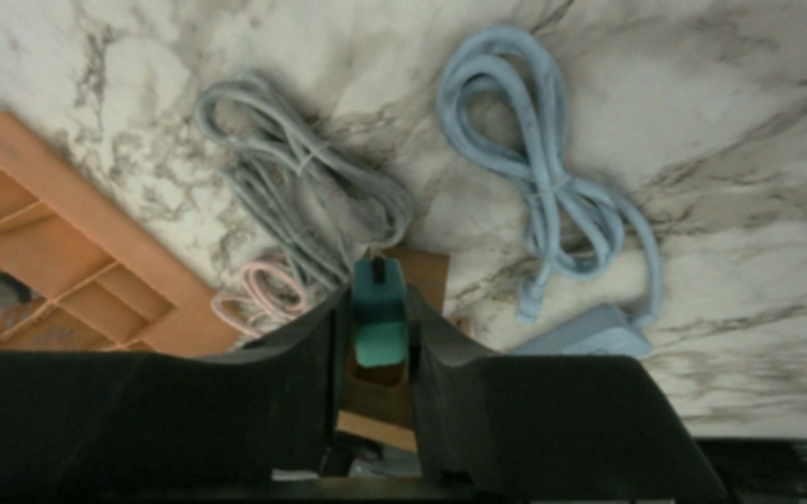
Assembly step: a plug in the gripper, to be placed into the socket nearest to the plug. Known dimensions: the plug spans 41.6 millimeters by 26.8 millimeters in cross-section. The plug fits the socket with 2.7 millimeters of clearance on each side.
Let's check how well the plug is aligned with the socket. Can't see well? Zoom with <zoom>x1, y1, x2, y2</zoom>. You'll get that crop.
<zoom>300, 180, 540, 420</zoom>
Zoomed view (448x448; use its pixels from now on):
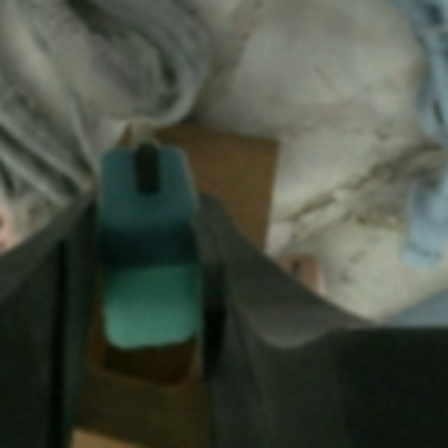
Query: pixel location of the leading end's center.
[148, 295]
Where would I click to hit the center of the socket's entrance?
[154, 307]
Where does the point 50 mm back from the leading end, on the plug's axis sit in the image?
[145, 166]
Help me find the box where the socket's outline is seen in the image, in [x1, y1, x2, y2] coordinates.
[80, 243, 215, 391]
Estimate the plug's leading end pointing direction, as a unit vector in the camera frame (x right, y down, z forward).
[-0.03, 0.88, 0.48]
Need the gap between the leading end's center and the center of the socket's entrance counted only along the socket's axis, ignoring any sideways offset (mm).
4 mm
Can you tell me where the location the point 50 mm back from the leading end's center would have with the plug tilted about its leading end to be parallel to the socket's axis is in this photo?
[146, 184]
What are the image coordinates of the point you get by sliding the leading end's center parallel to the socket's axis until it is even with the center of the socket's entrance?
[148, 303]
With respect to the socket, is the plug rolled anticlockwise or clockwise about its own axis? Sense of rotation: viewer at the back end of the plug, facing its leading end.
Anticlockwise
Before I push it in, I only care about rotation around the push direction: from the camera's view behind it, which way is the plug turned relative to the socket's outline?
Counterclockwise
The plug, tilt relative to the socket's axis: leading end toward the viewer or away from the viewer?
Toward
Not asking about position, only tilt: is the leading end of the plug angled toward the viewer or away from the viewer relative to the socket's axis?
Toward
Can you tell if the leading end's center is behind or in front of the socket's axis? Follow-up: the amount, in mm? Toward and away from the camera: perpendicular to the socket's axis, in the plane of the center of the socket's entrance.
Behind, 2 mm
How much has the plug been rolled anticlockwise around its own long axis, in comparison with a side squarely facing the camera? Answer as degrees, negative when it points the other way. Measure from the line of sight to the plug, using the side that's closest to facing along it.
+3
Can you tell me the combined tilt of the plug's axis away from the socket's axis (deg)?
9 degrees
